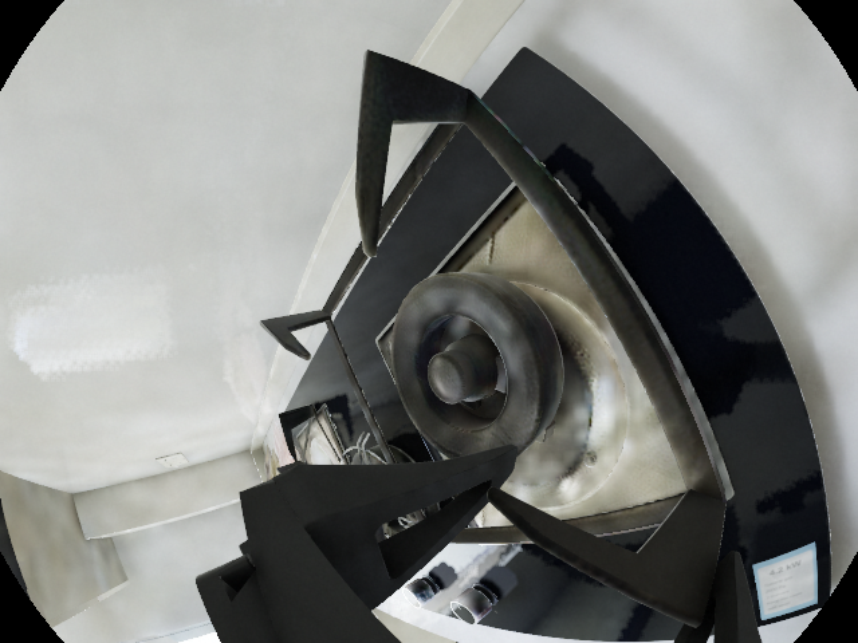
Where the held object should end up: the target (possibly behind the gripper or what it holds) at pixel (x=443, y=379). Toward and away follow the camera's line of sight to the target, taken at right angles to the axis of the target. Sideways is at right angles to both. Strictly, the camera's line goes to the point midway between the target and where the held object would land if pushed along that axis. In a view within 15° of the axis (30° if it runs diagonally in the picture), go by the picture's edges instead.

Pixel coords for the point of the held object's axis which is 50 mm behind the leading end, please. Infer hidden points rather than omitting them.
[373, 406]

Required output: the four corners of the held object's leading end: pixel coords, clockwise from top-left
[467, 86], [728, 505], [430, 541], [321, 311]

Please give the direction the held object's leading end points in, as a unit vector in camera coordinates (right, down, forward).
[0.73, -0.17, 0.67]

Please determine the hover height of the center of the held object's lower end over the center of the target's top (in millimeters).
6 mm

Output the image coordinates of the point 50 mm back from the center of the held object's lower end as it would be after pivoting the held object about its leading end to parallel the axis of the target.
[373, 404]

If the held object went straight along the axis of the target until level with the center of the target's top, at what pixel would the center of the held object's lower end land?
[454, 374]

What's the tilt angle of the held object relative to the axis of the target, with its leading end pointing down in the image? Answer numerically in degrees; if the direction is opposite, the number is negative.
-1

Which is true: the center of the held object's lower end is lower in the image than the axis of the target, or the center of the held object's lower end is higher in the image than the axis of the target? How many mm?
0 mm

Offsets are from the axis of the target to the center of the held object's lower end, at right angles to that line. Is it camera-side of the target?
Yes.
